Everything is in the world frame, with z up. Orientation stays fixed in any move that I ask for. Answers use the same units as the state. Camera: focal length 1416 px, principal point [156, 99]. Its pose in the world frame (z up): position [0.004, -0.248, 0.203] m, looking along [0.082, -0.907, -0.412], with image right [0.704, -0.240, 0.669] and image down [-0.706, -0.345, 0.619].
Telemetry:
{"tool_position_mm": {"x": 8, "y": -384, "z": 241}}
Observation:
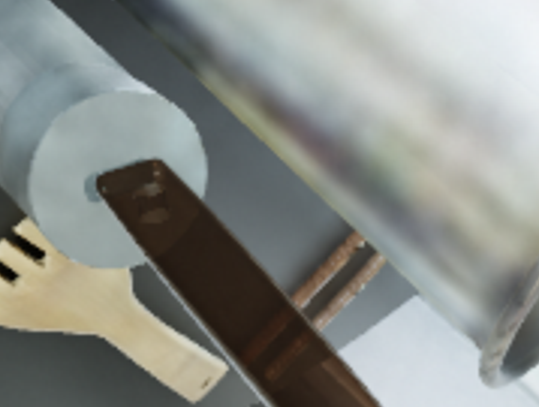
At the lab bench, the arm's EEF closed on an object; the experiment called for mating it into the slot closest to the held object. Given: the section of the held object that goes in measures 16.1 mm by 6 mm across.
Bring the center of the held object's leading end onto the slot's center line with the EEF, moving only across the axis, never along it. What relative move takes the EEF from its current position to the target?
{"x": -2, "y": -3, "z": 3}
